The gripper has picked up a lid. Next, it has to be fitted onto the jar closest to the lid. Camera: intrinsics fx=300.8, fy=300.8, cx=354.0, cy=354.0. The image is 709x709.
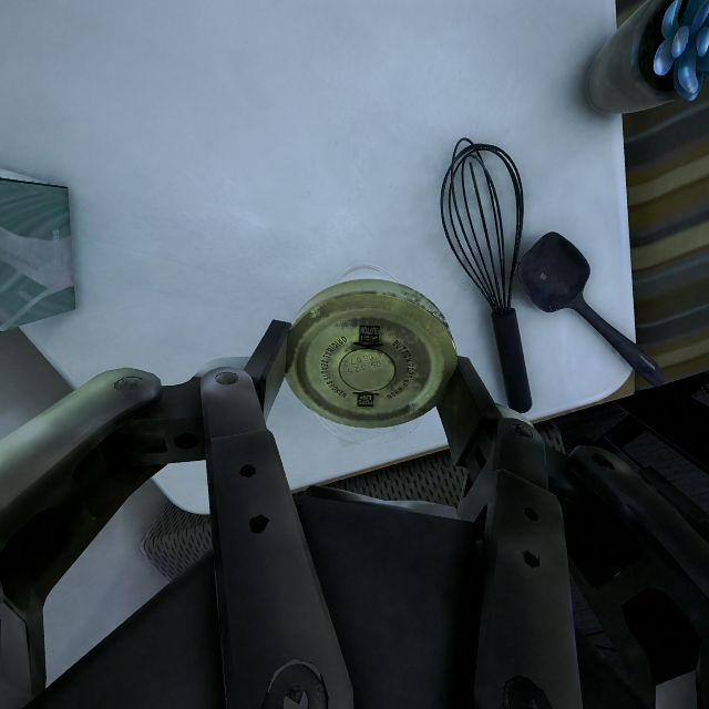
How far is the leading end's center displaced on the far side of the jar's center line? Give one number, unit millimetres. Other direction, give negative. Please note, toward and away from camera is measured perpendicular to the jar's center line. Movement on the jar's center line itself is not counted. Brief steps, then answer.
Leading end at [368, 355], jar at [369, 396]
Gap along the axis ≈ 14.2 mm
Pushed straight on, it lands at [368, 342]
Its miss has a component of 53.5 px towards the camera
Scale that way ≈ 1.93 px/mm
Offset = 53.5 / 1.93 = 27.7 mm
Answer: -27.7

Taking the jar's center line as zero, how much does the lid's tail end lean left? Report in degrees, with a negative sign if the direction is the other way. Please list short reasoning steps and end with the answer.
Leading end at [368, 355]
10 mm back along its center line: [367, 371]
If it were straight, that would be at [368, 365]
The difference has a component of 1.1 px left
At about 2.67 px/mm, that's 1.1 / 2.67 = 0.4 mm
Its tail end leans asin(0.4 / 10) = 2° that way, so its leading end points right
Answer: 2

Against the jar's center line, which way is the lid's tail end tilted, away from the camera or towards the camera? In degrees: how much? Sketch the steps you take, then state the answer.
If it were straight, the lid would be seen about 23° from end-on
It's seen about 37° from end-on
Its tail end leans 37 - 23 = 14° away from the camera, so its leading end points towards the camera
Answer: Away, 14°

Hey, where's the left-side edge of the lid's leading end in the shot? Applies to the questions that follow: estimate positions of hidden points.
[288, 355]

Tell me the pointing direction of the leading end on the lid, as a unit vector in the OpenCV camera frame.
[0.06, -0.60, 0.80]

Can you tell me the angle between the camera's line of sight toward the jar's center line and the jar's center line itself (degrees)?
31°
